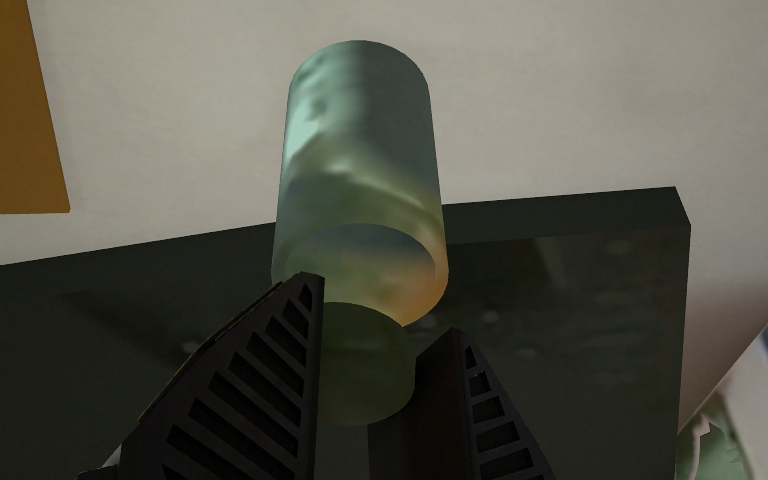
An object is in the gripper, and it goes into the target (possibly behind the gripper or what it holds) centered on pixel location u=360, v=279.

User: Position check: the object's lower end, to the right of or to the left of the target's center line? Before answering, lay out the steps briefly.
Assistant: Leading end at (341, 351), target at (360, 279)
Gap along the axis ≈ 32.2 mm
Pushed straight in, it lands at (343, 224)
Its miss has a component of 16.9 px left
Scale that way ≈ 4.82 px/mm
Offset = 16.9 / 4.82 = 3.5 mm
So: Left
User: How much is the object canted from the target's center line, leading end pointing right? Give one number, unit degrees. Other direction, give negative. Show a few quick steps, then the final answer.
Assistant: Leading end at (341, 351)
10 mm back along its center line: (335, 398)
If it were straight, that would be at (341, 398)
The difference has a component of 5.2 px left
At about 6.04 px/mm, that's 5.2 / 6.04 = 0.9 mm
Its tail end leans asin(0.9 / 10) = 5° that way, so its leading end points right
So: 5
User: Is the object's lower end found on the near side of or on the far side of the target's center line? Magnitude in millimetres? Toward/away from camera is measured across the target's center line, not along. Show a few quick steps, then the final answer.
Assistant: Leading end at (341, 351), target at (360, 279)
Gap along the axis ≈ 32.2 mm
Pushed straight in, it lands at (343, 224)
Its miss has a component of 54.4 px to the near side
Scale that way ≈ 3.4 px/mm
Offset = 54.4 / 3.4 = 16.0 mm
So: Near side, 16.0 mm
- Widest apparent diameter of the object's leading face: 149 px
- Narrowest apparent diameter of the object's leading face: 95 px
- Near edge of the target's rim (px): (360, 222)
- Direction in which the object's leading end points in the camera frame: [0.06, -0.68, 0.73]
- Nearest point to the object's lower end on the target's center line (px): (360, 404)
